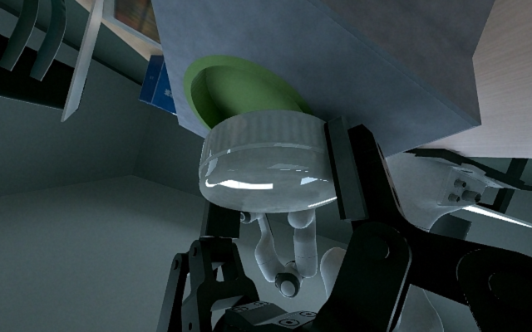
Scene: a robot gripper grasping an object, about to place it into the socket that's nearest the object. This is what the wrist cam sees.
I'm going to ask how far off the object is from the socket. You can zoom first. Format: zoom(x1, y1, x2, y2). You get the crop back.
zoom(190, 0, 520, 330)
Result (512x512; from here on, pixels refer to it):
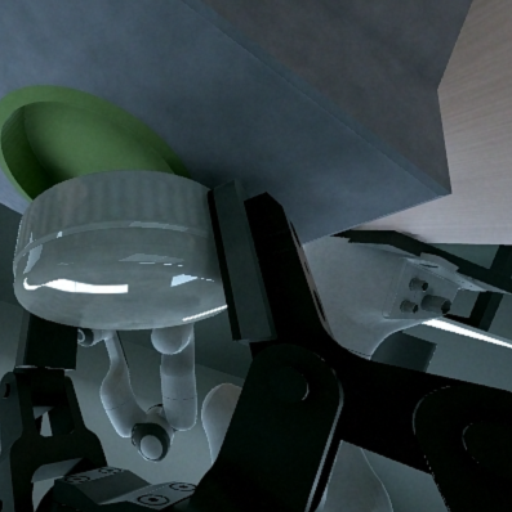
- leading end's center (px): (125, 241)
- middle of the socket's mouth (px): (91, 194)
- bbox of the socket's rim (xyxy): [0, 101, 187, 249]
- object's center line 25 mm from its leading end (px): (127, 311)
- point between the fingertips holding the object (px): (125, 245)
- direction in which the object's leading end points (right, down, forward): [-0.01, -0.89, 0.45]
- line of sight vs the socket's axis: 58 degrees
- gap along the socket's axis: 14.6 mm
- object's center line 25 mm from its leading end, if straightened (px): (96, 306)
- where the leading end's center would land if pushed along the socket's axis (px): (139, 209)
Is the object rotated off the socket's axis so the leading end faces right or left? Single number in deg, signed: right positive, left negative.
-21
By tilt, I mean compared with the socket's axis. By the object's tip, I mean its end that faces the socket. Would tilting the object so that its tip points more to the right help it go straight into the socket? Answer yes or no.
yes
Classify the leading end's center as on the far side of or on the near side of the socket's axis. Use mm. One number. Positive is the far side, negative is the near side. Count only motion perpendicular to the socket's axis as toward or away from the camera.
-6.5
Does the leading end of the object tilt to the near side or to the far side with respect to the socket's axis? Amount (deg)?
far side, 8 degrees
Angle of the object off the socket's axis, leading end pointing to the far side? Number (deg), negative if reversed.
8
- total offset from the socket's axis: 19.9 mm
